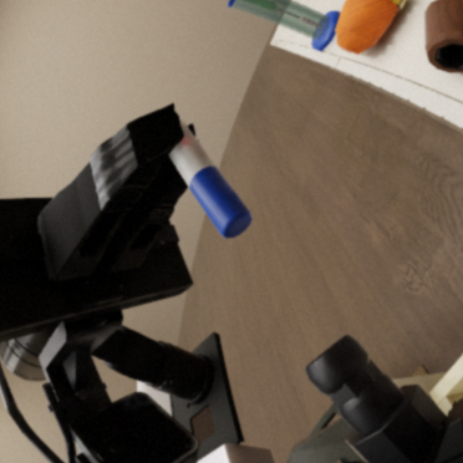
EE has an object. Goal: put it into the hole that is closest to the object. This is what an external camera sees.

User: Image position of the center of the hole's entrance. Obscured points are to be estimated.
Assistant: (326, 351)
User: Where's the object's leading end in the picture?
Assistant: (238, 227)
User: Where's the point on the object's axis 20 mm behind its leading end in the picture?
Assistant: (199, 171)
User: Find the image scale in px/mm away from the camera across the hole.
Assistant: 0.1
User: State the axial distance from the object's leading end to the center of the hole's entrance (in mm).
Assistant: 34.9 mm
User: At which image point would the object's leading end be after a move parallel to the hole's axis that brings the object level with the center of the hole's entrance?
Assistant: (332, 346)
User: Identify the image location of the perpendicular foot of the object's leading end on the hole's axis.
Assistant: (235, 234)
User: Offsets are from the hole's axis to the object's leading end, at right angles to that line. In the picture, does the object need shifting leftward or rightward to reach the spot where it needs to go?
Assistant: It needs shifting leftward.
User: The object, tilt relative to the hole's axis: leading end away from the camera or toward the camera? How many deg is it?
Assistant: Toward, 1.4°
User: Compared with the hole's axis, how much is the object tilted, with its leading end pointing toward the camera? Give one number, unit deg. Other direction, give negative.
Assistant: 1.4
